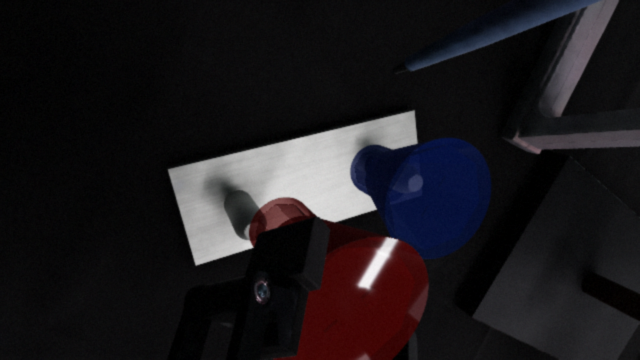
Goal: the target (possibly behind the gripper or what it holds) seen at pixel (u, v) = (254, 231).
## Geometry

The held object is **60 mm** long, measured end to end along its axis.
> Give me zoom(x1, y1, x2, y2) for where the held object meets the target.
zoom(200, 160, 330, 290)
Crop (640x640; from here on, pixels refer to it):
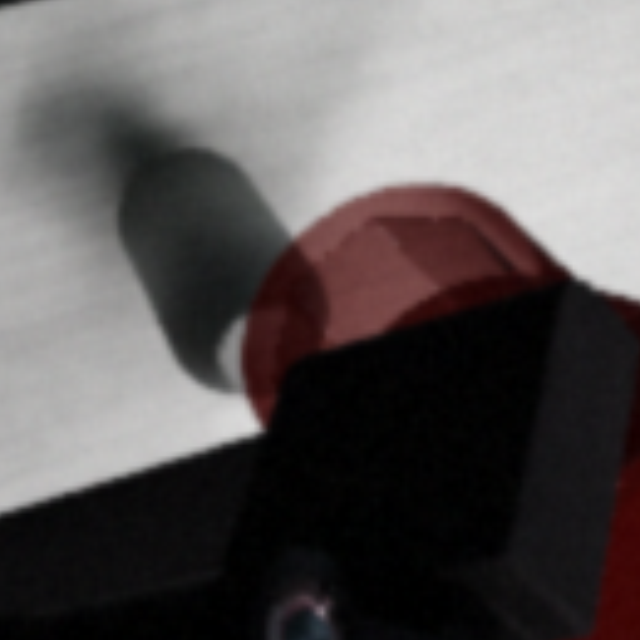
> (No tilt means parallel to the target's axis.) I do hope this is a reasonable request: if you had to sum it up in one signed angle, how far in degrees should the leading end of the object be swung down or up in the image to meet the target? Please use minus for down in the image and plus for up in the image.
-7°
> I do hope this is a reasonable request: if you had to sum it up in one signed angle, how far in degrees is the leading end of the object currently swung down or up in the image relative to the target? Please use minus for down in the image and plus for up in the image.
+7°
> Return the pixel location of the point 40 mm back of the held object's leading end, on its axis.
(617, 594)
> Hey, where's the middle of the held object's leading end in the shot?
(397, 331)
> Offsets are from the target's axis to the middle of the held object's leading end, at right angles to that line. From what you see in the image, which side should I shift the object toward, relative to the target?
The left
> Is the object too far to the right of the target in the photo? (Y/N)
Y
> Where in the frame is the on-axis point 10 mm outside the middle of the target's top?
(295, 396)
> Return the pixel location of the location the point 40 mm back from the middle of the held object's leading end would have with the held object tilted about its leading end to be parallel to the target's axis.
(560, 544)
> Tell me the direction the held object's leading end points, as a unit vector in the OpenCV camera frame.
[-0.44, -0.34, 0.83]
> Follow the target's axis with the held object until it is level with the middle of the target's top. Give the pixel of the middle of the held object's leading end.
(389, 321)
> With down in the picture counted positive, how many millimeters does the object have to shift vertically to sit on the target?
1.2 mm
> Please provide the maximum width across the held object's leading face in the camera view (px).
328 px
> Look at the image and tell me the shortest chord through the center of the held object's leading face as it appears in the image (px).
267 px
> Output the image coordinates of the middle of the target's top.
(268, 351)
